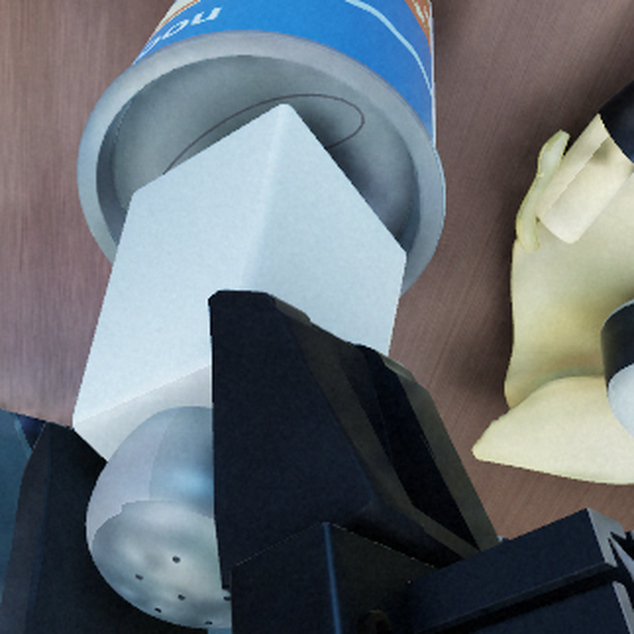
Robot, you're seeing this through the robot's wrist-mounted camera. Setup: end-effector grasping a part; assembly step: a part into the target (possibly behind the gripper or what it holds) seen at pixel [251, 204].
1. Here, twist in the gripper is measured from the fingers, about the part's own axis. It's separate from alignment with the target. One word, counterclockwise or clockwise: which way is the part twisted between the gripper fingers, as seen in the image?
clockwise
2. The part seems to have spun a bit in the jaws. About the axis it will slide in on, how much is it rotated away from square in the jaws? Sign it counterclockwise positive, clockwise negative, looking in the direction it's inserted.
-11°
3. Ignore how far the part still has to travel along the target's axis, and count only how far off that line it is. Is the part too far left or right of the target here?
right
